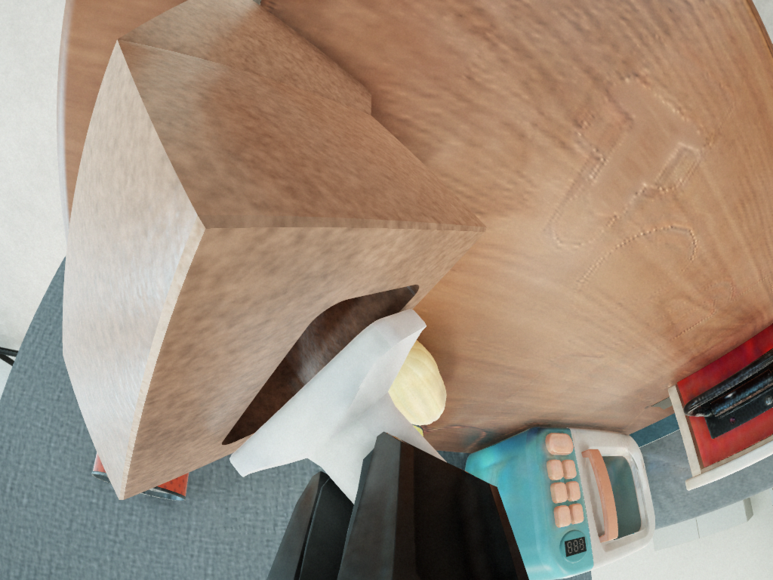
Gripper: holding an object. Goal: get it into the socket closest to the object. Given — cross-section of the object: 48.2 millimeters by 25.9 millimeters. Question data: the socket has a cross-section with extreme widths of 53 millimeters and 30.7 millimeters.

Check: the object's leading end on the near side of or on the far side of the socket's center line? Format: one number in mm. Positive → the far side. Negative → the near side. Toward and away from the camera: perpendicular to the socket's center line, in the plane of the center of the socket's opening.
0.2
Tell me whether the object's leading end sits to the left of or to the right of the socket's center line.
left
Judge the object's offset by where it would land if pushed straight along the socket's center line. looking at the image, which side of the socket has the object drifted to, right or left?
left
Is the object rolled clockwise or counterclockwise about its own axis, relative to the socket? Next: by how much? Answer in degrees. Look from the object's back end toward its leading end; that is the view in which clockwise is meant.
clockwise, 14 deg
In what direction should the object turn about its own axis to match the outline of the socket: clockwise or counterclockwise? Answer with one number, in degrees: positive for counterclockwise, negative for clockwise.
14
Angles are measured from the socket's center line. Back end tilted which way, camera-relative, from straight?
Away from the camera.
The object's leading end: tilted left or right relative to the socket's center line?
left
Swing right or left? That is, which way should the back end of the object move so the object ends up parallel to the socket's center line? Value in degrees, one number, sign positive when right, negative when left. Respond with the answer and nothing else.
-4
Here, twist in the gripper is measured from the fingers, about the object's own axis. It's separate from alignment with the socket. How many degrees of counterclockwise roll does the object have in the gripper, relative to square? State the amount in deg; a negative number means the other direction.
-16
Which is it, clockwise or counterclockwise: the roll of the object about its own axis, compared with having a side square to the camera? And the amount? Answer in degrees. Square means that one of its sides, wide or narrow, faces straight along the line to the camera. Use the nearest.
counterclockwise, 33 deg
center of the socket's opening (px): [312, 374]
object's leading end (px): [316, 386]
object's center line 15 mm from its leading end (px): [363, 442]
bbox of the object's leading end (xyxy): [221, 305, 415, 463]
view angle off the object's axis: 84 deg
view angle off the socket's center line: 76 deg
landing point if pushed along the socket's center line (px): [309, 376]
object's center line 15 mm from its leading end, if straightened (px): [359, 445]
